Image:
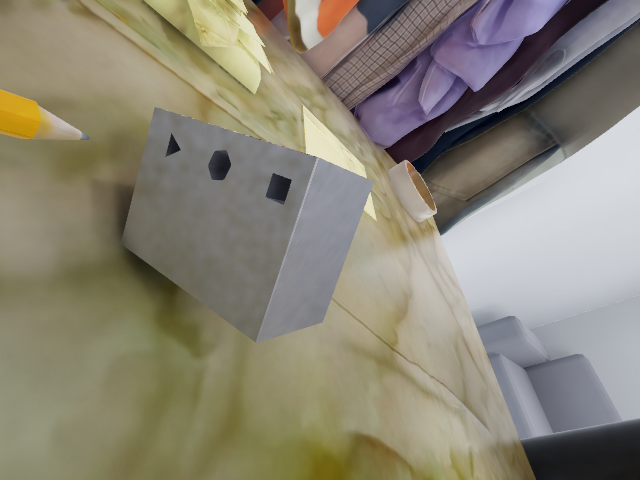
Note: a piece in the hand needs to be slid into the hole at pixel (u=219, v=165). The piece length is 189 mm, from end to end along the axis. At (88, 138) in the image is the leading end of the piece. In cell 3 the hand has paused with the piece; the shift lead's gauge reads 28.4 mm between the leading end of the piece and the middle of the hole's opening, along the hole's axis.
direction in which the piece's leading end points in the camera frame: [0.40, 0.03, 0.91]
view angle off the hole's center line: 49 degrees
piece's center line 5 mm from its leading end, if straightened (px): (62, 131)
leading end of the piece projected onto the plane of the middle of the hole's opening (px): (195, 165)

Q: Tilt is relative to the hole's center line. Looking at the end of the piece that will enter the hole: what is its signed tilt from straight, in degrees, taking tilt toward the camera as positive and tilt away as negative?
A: -8°

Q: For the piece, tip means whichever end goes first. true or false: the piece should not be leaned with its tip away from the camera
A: true

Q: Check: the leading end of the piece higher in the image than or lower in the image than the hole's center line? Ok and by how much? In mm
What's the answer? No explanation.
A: lower, 2 mm

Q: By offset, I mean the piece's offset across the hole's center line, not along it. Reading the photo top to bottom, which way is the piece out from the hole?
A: Toward the bottom

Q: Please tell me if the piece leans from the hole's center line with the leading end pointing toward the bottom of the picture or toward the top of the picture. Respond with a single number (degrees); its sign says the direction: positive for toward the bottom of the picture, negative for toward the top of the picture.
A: 2

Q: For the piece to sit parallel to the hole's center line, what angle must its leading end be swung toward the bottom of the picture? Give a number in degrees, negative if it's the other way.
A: -2

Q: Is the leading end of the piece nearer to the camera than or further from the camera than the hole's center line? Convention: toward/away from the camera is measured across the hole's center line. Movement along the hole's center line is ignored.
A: further

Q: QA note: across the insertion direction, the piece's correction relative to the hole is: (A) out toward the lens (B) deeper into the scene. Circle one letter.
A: A
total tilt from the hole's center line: 8 degrees
